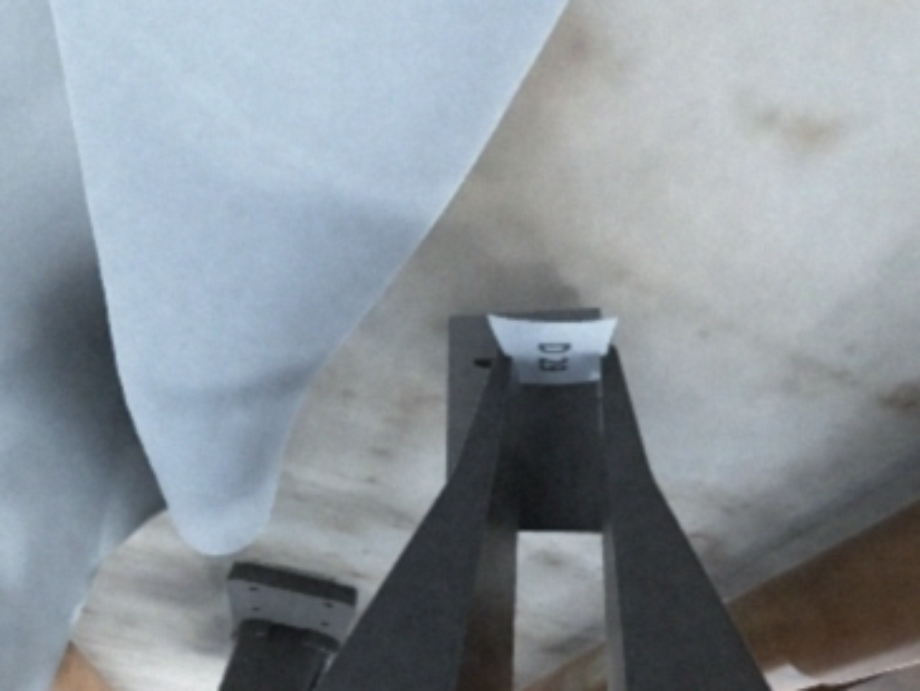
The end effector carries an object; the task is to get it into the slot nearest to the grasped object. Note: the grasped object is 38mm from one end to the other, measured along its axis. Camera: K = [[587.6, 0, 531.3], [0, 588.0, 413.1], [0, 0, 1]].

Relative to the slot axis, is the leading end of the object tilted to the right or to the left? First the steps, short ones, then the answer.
Leading end at (559, 382)
30 mm back along its center line: (555, 337)
If it were straight, that would be at (528, 353)
The difference has a component of 26.2 px to the right
At about 6.08 px/mm, that's 26.2 / 6.08 = 4.3 mm
Its tail end leans asin(4.3 / 30) = 8° that way, so its leading end points to the left
Answer: Left
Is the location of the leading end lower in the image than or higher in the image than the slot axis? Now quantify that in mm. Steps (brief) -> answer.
Leading end at (559, 382), slot at (515, 363)
Gap along the axis ≈ 0.9 mm
Pushed straight in, it lands at (559, 382)
Its miss has a component of 20.7 px toward the bottom of the picture
Scale that way ≈ 4.59 px/mm
Offset = 20.7 / 4.59 = 4.5 mm
Answer: 4.5 mm lower
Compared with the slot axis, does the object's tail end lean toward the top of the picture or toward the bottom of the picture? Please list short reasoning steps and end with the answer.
Leading end at (559, 382)
30 mm back along its center line: (555, 337)
If it were straight, that would be at (528, 353)
The difference has a component of 14.8 px toward the top of the picture
At about 6.08 px/mm, that's 14.8 / 6.08 = 2.4 mm
Its tail end leans asin(2.4 / 30) = 5° that way, so its leading end points toward the bottom of the picture
Answer: Up
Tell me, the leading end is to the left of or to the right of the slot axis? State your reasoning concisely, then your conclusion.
Leading end at (559, 382), slot at (515, 363)
Gap along the axis ≈ 0.9 mm
Pushed straight in, it lands at (559, 382)
Its miss has a component of 44.0 px to the right
Scale that way ≈ 4.56 px/mm
Offset = 44.0 / 4.56 = 9.6 mm
Answer: Right
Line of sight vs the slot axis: 17°
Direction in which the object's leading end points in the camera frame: [0.06, 0.19, 0.98]
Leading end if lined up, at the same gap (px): (514, 362)
